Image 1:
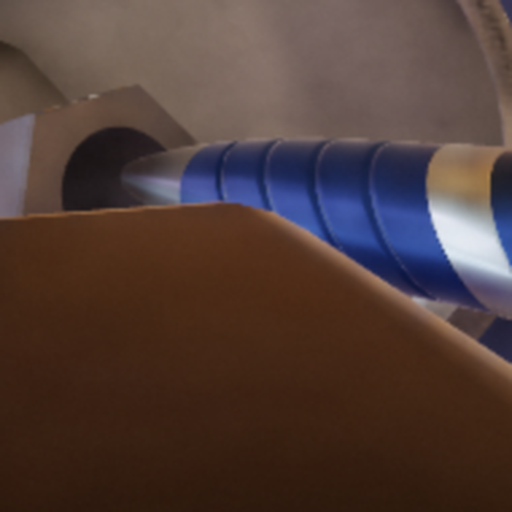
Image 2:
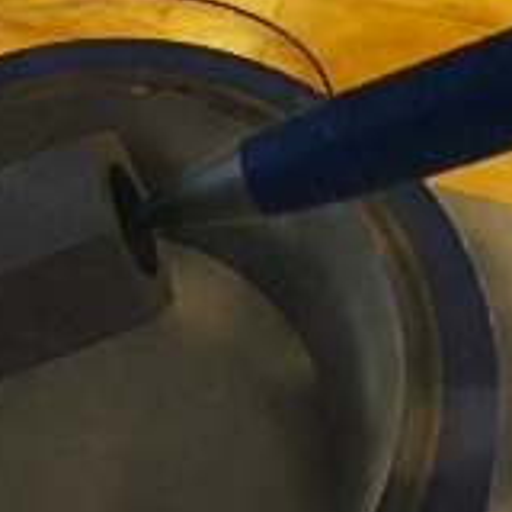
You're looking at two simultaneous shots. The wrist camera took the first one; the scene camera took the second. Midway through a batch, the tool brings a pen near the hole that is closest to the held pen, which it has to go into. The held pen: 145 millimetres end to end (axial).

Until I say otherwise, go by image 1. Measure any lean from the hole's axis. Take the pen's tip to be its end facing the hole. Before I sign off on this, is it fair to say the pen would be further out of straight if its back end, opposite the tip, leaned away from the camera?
No
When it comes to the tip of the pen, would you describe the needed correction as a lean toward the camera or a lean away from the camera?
Toward
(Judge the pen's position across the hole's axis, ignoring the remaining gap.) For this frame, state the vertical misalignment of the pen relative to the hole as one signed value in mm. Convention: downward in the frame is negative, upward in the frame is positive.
+2 mm
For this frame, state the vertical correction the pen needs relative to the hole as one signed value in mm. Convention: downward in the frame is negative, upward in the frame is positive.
-2 mm
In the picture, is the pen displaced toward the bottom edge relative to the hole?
No
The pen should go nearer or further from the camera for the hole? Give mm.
Nearer, 1 mm.
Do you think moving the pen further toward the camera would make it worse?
No
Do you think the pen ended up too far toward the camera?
No
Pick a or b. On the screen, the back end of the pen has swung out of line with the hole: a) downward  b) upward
a
